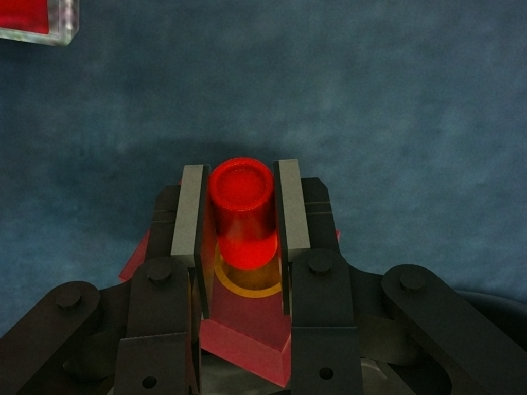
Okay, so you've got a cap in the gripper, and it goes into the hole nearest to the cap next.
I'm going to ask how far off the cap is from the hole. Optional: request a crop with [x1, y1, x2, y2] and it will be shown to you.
[130, 140, 330, 340]
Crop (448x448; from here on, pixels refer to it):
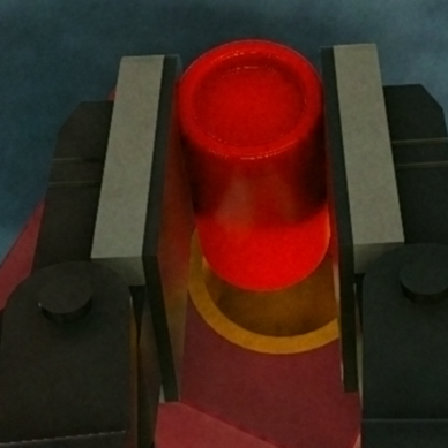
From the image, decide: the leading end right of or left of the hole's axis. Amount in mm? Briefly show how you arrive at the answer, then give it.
Leading end at (264, 234), hole at (283, 261)
Gap along the axis ≈ 9.0 mm
Pushed straight in, it lands at (269, 264)
Its miss has a component of 14.0 px left
Scale that way ≈ 7.21 px/mm
Offset = 14.0 / 7.21 = 1.9 mm
=> 1.9 mm left
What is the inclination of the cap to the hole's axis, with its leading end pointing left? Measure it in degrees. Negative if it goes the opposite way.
1
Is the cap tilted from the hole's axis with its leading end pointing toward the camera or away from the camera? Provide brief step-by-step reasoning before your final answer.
If it were straight, the cap would be seen about 27° from end-on
It's seen about 31° from end-on
Its tail end leans 31 - 27 = 4° away from the camera, so its leading end points toward the camera
=> Toward
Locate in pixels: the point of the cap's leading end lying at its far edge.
(257, 181)
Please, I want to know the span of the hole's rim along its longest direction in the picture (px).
163
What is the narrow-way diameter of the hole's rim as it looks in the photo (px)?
145
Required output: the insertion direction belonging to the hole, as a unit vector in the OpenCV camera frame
[0.05, 0.51, 0.86]
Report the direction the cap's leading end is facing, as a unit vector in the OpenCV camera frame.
[0.04, 0.58, 0.81]
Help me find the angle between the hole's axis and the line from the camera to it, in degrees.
26
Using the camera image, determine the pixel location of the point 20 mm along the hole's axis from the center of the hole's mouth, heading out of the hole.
(273, 193)
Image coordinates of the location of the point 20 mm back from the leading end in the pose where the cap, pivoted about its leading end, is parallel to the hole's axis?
(253, 160)
